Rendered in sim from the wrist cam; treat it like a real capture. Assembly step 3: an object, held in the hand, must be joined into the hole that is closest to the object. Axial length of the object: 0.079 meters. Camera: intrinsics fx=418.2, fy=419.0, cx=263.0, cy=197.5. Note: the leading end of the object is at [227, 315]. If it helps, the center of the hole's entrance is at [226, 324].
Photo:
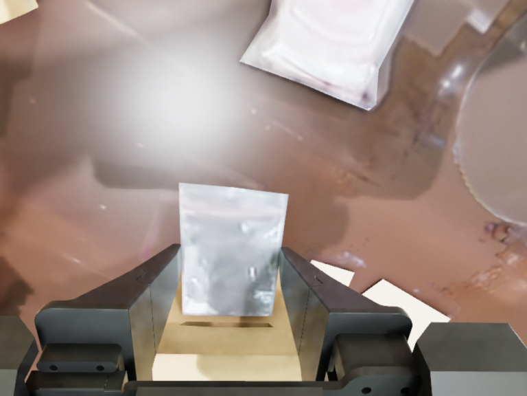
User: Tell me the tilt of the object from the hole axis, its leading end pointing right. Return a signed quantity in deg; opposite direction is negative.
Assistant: +1.1
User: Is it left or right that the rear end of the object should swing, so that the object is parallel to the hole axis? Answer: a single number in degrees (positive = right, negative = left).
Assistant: +1.1
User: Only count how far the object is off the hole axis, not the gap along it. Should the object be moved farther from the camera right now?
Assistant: No
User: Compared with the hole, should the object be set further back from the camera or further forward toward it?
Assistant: Further forward
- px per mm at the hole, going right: 1.9
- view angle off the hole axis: 44.0°
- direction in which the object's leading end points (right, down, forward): [-0.06, 0.87, 0.49]
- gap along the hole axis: 3.6 mm
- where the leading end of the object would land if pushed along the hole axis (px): [227, 320]
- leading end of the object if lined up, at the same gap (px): [226, 319]
